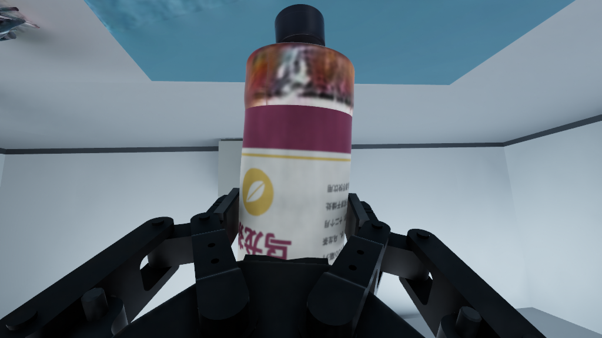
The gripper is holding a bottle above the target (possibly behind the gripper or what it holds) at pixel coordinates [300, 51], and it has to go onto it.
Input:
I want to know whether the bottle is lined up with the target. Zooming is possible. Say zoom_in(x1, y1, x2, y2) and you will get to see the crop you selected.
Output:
zoom_in(180, 0, 440, 260)
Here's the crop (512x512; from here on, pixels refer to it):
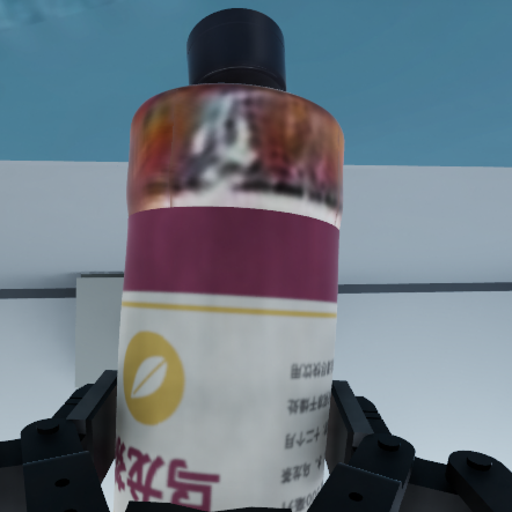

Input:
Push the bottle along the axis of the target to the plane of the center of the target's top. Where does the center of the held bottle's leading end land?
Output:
[236, 95]

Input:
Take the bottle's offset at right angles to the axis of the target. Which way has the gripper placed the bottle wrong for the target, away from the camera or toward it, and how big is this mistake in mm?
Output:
Toward the camera, 3.0 mm.

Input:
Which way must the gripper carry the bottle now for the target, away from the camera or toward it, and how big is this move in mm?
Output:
Away from the camera, 3.0 mm.

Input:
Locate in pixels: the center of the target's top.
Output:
[238, 101]

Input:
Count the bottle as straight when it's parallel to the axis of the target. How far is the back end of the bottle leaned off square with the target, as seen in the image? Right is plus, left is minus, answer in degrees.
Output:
-6°

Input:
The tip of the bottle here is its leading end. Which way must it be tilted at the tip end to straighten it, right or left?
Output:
left

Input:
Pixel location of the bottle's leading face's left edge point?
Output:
[140, 120]

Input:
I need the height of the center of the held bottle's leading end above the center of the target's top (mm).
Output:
10.1

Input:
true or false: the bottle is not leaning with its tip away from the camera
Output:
true

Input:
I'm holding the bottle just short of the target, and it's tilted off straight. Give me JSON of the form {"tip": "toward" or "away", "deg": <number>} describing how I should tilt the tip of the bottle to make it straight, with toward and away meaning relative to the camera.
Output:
{"tip": "away", "deg": 12}

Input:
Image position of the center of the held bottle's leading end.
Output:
[238, 125]
